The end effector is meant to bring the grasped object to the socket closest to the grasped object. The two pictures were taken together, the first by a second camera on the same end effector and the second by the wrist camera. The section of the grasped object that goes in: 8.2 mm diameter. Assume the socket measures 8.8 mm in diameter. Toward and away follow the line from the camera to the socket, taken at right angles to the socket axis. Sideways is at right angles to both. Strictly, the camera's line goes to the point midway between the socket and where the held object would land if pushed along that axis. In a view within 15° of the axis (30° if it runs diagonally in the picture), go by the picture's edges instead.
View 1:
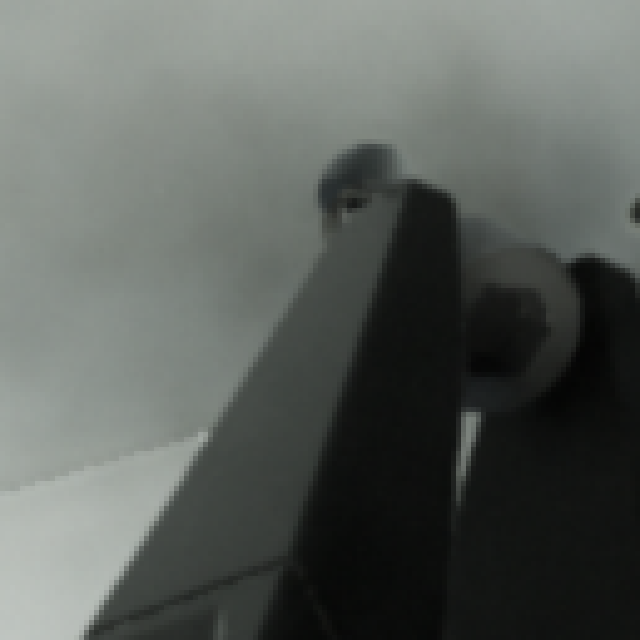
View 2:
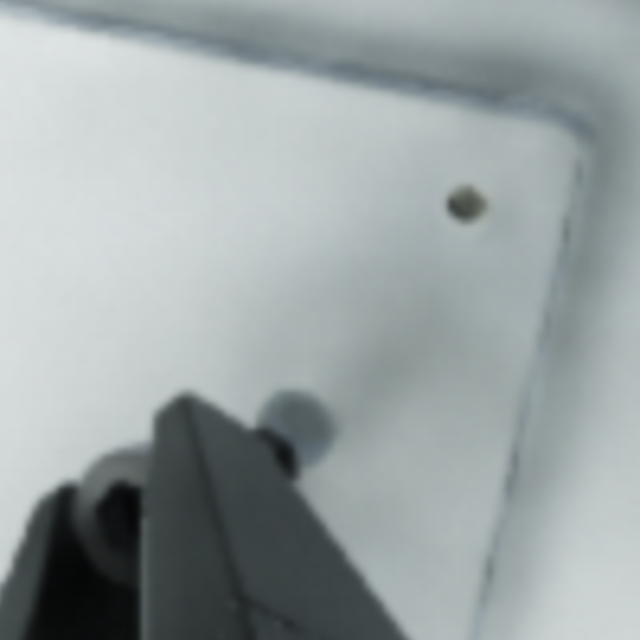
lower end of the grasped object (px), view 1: (367, 222)
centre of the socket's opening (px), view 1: (365, 187)
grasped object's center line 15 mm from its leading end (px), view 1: (434, 276)
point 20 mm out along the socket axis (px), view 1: (446, 311)
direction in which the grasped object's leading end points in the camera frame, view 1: [-0.28, -0.22, 0.94]
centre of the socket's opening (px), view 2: (295, 429)
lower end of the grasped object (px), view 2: (265, 465)
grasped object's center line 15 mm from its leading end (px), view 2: (197, 492)
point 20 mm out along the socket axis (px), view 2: (253, 490)
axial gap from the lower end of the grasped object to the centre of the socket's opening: 7.1 mm
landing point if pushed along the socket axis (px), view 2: (279, 444)
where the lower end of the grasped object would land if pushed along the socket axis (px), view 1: (340, 181)
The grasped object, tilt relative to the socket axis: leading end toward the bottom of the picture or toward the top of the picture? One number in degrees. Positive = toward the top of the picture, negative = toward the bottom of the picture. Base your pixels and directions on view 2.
-6
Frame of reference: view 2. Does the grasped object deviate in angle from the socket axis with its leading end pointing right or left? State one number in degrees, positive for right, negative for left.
14
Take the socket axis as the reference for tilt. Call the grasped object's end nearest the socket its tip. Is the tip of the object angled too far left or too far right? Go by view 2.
Too far right
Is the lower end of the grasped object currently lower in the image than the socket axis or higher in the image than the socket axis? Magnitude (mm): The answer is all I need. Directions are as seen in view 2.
lower, 2.0 mm
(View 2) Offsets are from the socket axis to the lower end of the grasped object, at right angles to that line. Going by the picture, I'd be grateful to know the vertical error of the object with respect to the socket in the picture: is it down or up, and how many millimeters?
Down, 2.0 mm
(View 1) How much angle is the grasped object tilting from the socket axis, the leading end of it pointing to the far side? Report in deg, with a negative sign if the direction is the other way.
13
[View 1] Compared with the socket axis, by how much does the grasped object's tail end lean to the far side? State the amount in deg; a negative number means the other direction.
-13
